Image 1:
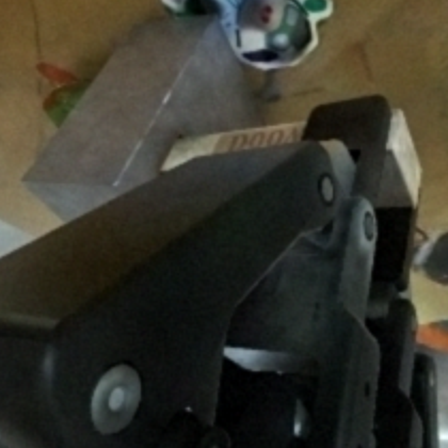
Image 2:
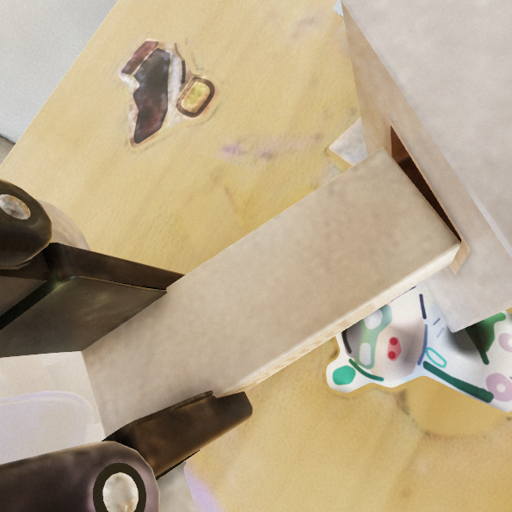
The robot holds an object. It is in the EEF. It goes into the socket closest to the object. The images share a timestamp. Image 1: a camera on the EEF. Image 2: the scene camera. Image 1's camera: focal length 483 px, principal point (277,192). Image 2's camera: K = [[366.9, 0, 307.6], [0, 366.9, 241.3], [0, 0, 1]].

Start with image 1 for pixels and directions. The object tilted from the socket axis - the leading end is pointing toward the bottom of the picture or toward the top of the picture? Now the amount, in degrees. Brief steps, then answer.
Leading end at (188,178)
50 mm back along its center line: (321,167)
If it were straight, that would be at (327,183)
The difference has a component of 15.0 px toward the top of the picture
At about 3.38 px/mm, that's 15.0 / 3.38 = 4.4 mm
Its rear end leans asin(4.4 / 50) = 5° that way, so its leading end points toward the bottom of the picture
Answer: Down, 5°
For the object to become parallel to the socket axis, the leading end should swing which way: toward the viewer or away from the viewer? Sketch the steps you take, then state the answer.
If it were straight, the object would be seen about 55° from end-on
It's seen about 50° from end-on
Its rear end leans 55 - 50 = 5° toward the viewer, so its leading end points away from the viewer
Answer: Toward
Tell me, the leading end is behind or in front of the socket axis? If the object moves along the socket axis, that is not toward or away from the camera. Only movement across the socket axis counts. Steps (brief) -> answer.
Image 1: leading end at (188,178), socket at (188,179)
Image 2: leading end at (419,205), socket at (421,196)
Let g be the gap along the axis, d the offset away from image 1's camera, and s the offset downward in image 1
s ≈ -0.1 mm
In image 1 it looks -0.1 mm out along the axis: 0.82 g + 0.57 d = -0.1
In image 2 it looks 1.4 mm across the axis (down is positive): -0.52 d - 0.85 s = 1.4
Solving: g = 1.6 mm, d = -2.5 mm
Answer: In front
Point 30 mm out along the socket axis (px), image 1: (265,181)
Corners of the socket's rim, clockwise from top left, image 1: (180,133), (213,184), (196,221), (159,173)
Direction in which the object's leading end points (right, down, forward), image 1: [-0.87, 0.05, 0.50]
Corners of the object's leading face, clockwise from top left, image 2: (383,144), (463,243), (452,262), (386,177)
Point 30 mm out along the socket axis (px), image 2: (293,257)
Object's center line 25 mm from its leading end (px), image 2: (316,271)
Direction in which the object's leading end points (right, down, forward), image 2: [0.84, -0.54, -0.06]
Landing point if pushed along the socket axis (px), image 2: (426,201)
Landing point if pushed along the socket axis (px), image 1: (184,178)
